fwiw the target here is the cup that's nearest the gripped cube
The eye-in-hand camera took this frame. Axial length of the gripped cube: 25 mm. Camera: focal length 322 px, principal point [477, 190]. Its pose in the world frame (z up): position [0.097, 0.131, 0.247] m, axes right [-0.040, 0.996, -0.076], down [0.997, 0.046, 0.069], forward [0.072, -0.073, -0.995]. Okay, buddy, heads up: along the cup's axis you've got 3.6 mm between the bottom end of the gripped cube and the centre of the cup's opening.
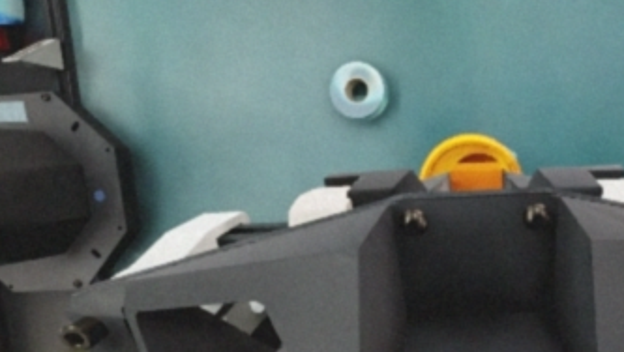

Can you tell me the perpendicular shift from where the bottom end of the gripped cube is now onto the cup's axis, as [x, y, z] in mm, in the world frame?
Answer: [2.3, -4.5, 0.0]
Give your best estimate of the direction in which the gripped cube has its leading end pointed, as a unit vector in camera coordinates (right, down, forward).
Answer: [0.02, -0.21, 0.98]
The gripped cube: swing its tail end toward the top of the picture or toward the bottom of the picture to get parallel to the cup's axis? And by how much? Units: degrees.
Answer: 8 degrees up
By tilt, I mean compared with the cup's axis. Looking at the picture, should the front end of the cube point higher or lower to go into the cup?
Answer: lower
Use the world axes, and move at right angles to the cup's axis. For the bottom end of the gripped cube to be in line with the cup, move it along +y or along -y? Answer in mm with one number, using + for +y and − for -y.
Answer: -4.5
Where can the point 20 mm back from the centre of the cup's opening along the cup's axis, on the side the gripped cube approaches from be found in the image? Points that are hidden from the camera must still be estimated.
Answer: [466, 190]
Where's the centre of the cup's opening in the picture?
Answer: [470, 188]
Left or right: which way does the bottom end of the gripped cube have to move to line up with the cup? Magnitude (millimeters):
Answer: 4.6 mm left
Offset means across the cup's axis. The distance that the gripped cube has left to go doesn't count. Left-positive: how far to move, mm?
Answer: 4.6 mm
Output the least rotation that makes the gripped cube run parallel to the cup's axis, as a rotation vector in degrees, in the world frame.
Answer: [4, -8, 0]
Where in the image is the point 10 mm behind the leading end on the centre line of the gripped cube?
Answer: [477, 188]
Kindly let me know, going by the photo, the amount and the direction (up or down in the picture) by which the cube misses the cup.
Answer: Up, 2.1 mm
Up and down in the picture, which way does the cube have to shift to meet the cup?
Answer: Down
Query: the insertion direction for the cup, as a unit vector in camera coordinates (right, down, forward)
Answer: [0.08, -0.07, 0.99]
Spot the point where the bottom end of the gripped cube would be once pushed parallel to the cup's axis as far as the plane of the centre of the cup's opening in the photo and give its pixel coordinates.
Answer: [478, 184]
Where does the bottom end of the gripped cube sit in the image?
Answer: [477, 185]
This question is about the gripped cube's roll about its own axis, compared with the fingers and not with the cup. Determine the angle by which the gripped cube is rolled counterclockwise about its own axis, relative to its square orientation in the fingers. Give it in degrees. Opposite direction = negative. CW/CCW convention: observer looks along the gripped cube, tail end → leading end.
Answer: 0
